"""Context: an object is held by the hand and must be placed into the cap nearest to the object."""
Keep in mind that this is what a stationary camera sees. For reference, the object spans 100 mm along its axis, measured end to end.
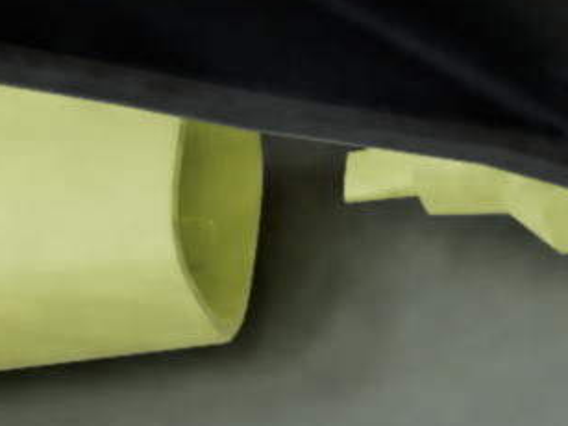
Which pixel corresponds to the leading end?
(348, 177)
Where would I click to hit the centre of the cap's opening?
(219, 186)
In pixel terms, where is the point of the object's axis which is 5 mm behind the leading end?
(411, 168)
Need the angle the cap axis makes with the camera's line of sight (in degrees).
70
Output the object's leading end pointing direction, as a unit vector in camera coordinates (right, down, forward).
[-0.99, 0.13, 0.10]
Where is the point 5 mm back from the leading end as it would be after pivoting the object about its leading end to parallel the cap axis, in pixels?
(412, 168)
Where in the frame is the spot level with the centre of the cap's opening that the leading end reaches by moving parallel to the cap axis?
(228, 193)
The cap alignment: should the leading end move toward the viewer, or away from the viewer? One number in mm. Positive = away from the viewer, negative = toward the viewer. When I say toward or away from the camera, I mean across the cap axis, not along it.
-2
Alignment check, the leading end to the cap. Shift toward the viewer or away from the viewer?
toward
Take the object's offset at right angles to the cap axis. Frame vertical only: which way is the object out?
Toward the bottom
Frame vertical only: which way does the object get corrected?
Toward the top
